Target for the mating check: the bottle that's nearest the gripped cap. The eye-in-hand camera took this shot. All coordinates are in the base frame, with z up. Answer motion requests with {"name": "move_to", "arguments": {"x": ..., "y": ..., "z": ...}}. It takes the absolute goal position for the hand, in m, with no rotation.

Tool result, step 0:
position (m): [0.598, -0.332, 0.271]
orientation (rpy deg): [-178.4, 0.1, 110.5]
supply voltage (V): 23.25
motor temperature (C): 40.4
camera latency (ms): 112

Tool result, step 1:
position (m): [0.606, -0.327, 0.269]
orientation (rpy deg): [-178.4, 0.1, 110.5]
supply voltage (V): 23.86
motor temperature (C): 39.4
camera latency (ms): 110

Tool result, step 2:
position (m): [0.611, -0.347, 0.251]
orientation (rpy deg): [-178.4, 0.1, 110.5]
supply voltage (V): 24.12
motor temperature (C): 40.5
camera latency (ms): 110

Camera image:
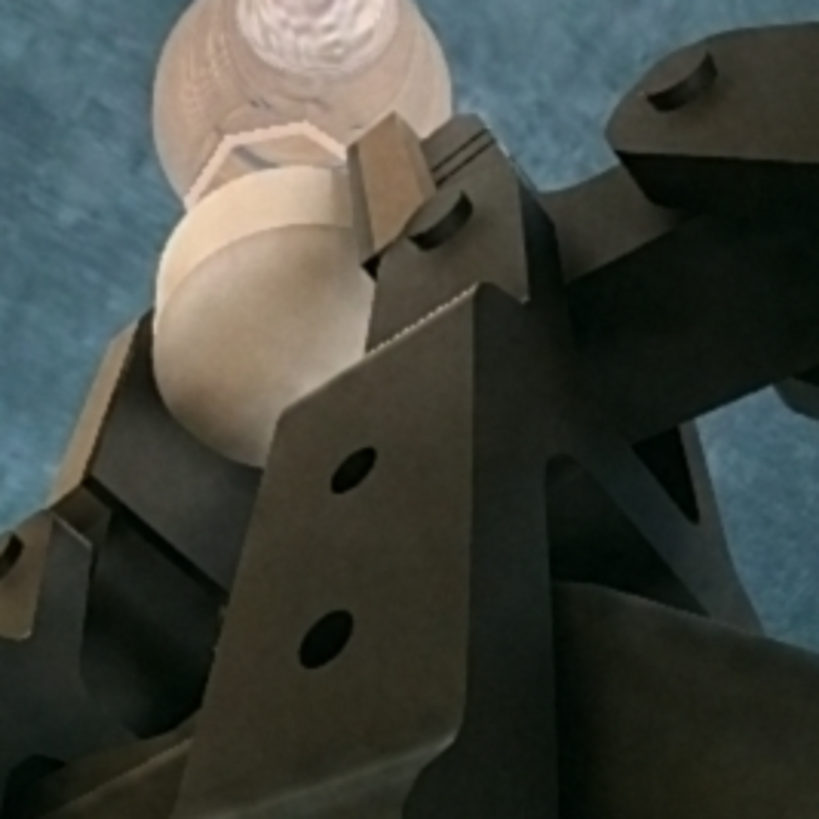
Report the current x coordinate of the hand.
0.611
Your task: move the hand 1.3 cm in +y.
{"name": "move_to", "arguments": {"x": 0.611, "y": -0.334, "z": 0.251}}
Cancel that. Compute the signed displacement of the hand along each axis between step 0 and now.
[0.013, -0.015, -0.020]
